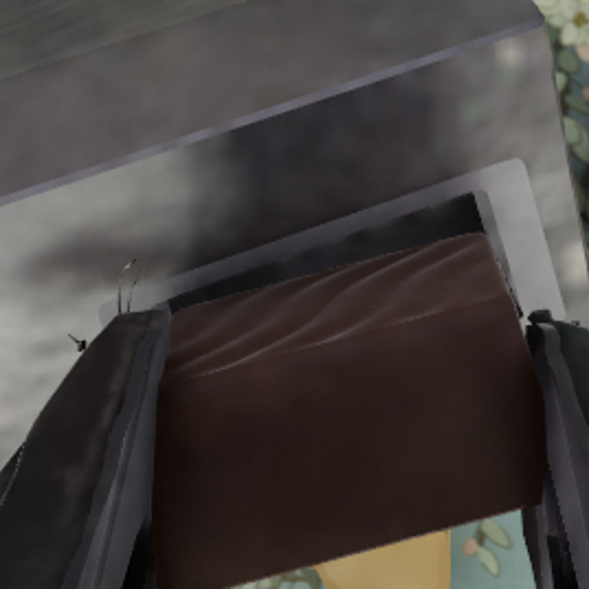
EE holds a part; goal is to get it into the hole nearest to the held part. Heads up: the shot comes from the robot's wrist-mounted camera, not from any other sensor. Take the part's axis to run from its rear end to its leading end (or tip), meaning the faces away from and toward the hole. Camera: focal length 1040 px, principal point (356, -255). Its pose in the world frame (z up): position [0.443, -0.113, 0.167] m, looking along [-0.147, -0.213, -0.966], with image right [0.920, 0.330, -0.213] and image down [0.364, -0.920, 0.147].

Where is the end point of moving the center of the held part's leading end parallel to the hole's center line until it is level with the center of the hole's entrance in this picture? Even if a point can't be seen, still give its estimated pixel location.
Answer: (337, 301)

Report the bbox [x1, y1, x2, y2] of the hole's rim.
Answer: [137, 182, 524, 443]

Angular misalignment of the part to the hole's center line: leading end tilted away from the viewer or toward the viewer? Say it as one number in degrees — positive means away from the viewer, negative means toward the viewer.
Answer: 29

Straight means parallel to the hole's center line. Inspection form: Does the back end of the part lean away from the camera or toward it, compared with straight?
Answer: The back end leans 29° toward the camera.

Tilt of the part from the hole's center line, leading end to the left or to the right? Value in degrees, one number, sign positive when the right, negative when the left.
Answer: 6

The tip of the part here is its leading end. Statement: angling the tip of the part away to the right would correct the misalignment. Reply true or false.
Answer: false

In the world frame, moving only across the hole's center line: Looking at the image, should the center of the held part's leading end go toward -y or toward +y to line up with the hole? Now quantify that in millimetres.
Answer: 2 mm -y

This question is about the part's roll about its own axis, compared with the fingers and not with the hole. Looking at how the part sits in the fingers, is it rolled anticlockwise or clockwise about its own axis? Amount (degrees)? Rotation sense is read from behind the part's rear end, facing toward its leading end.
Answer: 16° anticlockwise

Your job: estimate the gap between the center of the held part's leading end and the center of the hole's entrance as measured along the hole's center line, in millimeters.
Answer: 5

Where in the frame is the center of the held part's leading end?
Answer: (347, 341)

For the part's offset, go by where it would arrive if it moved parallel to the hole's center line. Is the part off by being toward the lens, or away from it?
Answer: Toward the lens, 2 mm.

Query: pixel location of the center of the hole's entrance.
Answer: (340, 314)

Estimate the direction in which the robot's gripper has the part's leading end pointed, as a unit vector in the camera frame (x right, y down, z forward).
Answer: [0.00, 0.16, 0.99]

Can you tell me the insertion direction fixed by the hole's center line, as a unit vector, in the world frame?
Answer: [-0.45, 0.00, -0.89]

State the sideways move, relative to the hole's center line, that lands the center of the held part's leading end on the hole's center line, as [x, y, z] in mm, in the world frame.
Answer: [0.9, -1.6, -0.4]

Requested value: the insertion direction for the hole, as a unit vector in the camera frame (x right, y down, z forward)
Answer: [-0.22, -0.29, 0.93]

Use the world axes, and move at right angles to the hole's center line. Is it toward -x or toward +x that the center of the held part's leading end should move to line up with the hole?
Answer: +x
